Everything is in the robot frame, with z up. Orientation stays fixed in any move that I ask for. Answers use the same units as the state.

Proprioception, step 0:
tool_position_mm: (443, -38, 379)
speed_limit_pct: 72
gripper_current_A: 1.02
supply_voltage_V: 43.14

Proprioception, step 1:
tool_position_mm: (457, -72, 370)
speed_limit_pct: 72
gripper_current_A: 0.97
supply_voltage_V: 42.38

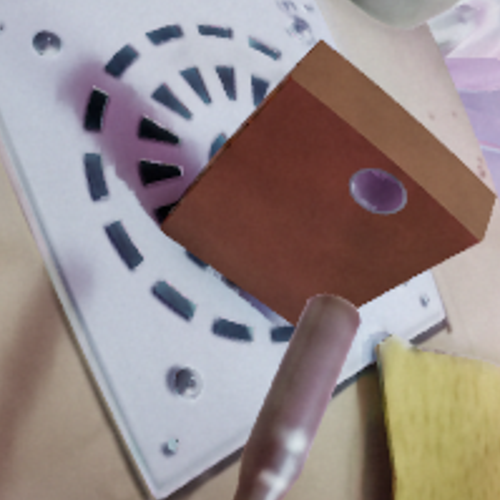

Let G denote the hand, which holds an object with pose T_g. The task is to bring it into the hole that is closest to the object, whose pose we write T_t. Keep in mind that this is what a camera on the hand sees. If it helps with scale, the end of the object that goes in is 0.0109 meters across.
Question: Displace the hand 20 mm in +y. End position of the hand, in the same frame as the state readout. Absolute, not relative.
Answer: (457, -52, 370)
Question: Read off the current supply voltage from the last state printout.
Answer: 42.38 V
